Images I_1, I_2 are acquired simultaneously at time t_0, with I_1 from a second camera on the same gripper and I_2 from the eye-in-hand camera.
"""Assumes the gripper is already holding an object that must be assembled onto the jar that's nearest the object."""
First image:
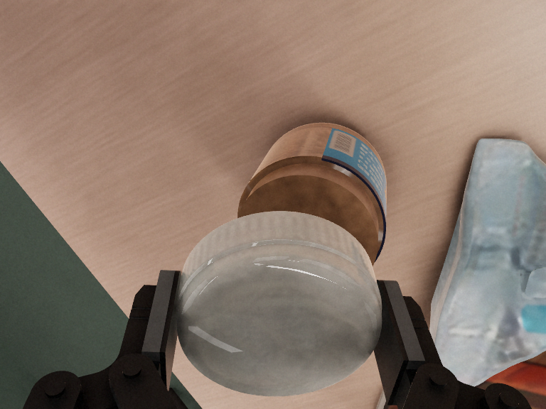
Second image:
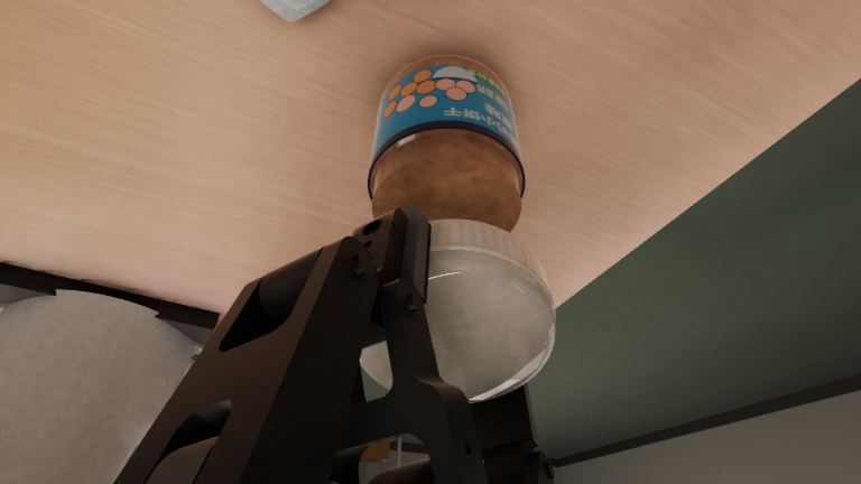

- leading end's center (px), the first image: (277, 287)
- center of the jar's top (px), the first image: (304, 241)
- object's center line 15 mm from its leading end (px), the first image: (279, 318)
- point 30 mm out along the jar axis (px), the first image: (292, 280)
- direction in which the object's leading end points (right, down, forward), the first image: [-0.03, -0.58, 0.82]
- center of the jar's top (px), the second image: (446, 213)
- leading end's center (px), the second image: (450, 297)
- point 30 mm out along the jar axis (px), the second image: (447, 273)
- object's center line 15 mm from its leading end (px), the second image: (451, 327)
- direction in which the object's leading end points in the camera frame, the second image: [0.02, -0.59, 0.81]
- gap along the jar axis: 37.6 mm
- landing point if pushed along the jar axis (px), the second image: (449, 220)
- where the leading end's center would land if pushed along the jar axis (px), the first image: (294, 237)
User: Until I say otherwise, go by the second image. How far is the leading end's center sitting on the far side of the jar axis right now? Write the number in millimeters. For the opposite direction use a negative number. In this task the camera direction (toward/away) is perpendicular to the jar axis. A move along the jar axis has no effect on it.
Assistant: 4.5
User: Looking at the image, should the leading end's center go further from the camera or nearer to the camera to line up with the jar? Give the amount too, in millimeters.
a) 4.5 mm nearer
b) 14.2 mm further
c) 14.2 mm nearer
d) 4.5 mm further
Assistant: a
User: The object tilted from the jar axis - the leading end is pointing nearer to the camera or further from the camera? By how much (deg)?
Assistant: 16° further
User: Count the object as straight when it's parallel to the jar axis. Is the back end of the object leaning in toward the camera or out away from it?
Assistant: toward
